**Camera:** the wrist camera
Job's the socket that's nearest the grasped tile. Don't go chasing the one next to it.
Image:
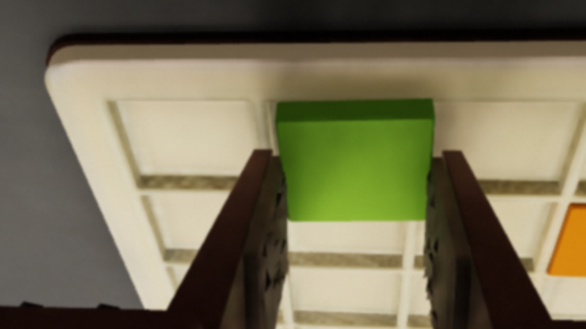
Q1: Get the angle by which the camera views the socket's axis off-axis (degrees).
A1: 50°
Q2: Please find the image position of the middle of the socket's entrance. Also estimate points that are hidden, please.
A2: [341, 149]
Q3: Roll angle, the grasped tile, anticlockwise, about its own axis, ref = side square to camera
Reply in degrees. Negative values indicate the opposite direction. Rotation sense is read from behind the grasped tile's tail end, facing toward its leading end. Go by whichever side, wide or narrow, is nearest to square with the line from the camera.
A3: 2
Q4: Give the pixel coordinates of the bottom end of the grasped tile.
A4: [355, 155]
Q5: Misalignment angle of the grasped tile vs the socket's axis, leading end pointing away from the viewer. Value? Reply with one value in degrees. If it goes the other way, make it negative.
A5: 6
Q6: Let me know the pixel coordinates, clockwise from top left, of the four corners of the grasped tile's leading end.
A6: [276, 101], [433, 98], [427, 203], [289, 204]
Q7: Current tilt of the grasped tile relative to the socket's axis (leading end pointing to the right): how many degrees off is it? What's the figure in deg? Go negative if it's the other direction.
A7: -1
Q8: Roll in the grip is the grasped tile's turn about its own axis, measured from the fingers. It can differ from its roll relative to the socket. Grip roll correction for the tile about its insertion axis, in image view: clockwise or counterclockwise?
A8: clockwise
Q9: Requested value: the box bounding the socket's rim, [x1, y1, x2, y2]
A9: [264, 99, 418, 194]
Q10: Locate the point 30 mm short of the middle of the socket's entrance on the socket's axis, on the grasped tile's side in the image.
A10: [333, 290]
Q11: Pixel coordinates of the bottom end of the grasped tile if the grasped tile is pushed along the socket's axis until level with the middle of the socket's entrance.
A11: [356, 134]
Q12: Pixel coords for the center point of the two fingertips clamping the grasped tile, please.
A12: [356, 211]
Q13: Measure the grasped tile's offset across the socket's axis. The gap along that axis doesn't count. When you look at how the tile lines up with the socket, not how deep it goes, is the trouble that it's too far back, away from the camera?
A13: No
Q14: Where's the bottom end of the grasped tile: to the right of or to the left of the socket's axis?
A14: right
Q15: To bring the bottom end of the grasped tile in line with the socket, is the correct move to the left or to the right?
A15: left
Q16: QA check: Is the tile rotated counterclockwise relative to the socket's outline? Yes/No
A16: Yes
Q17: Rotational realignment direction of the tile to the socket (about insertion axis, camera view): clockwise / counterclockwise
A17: clockwise
